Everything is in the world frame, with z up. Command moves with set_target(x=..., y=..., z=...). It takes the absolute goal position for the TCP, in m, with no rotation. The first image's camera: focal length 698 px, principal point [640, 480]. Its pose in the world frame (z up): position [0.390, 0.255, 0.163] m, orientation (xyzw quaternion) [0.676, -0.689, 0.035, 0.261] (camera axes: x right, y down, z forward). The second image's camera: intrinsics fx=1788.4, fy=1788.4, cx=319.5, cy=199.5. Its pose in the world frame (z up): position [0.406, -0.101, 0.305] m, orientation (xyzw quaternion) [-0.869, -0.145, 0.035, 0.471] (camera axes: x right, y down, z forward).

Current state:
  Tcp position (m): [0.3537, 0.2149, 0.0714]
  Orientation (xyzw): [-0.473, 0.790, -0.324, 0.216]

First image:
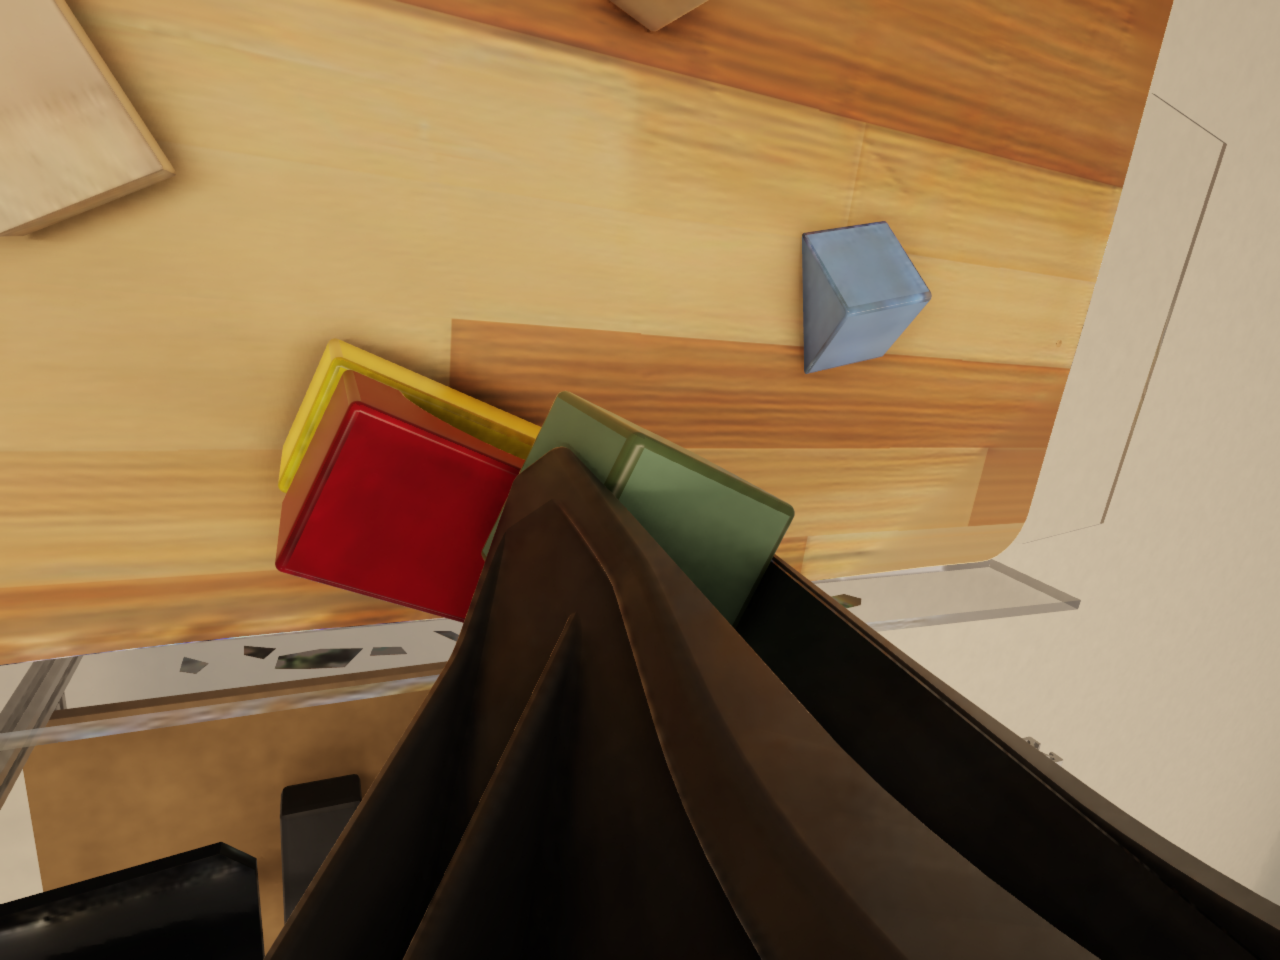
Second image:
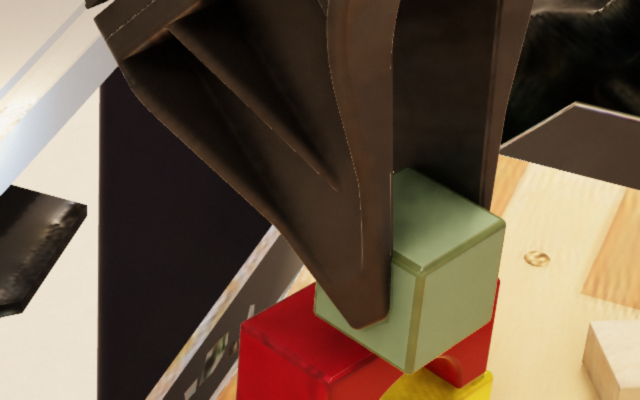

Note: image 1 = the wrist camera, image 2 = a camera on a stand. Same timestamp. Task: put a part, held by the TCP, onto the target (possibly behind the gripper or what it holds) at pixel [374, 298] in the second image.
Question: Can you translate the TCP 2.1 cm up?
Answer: set_target(x=0.3537, y=0.2149, z=0.0924)
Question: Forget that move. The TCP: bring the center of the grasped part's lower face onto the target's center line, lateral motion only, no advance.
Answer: set_target(x=0.3438, y=0.2299, z=0.0714)
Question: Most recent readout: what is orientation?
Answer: [-0.473, 0.790, -0.324, 0.216]
